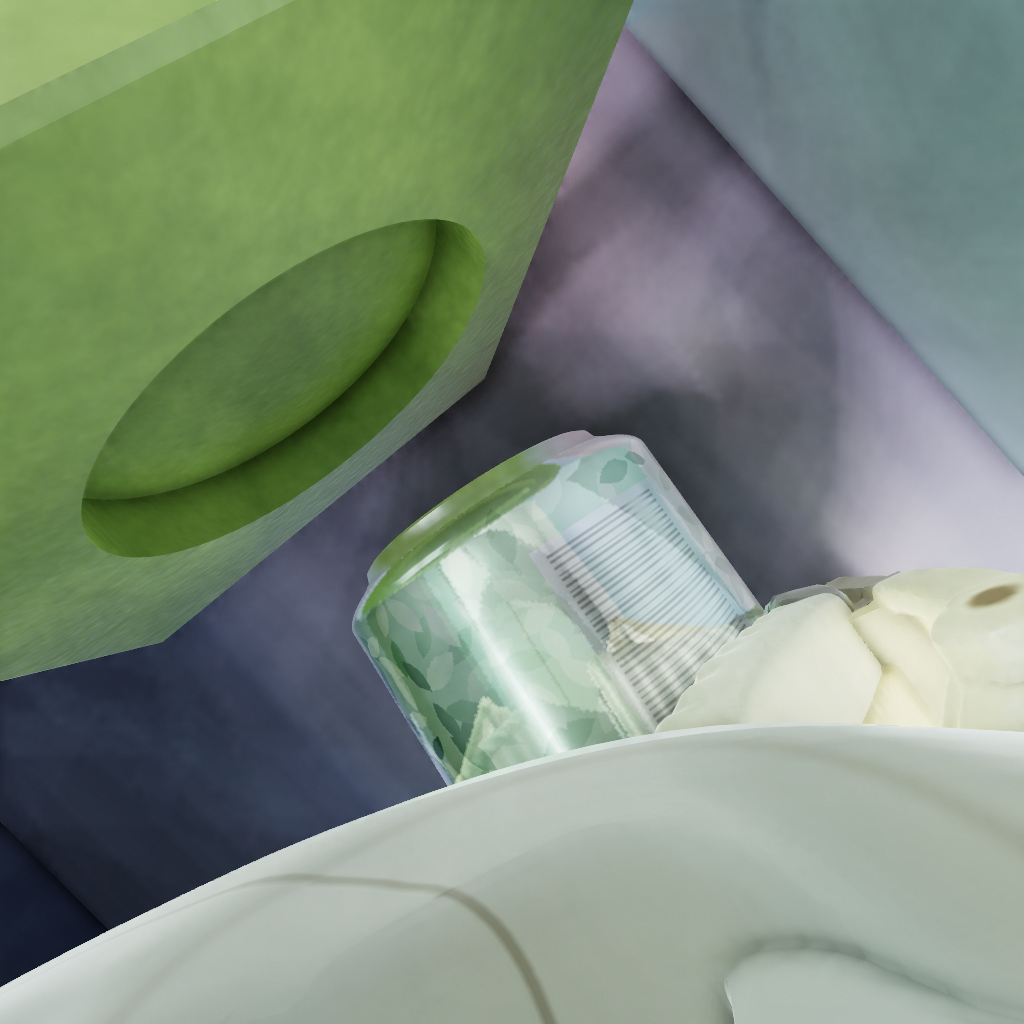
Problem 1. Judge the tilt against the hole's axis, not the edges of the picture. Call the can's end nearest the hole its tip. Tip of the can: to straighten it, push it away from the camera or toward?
Toward

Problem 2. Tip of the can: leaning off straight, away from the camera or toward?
Away

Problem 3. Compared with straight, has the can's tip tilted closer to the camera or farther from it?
Farther from the camera.

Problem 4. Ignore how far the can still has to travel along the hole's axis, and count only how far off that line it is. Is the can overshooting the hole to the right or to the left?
right

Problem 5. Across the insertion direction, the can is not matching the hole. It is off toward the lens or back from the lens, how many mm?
Back from the lens, 22.4 mm.

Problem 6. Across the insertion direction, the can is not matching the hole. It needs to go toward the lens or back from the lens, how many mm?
Toward the lens, 22.4 mm.

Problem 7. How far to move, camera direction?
22.4 mm toward the camera.

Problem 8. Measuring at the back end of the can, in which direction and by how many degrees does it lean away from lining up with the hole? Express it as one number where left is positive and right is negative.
+9°

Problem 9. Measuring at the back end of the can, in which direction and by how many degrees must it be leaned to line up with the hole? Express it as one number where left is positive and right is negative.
-9°

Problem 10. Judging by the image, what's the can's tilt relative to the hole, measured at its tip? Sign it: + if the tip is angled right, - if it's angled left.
9°
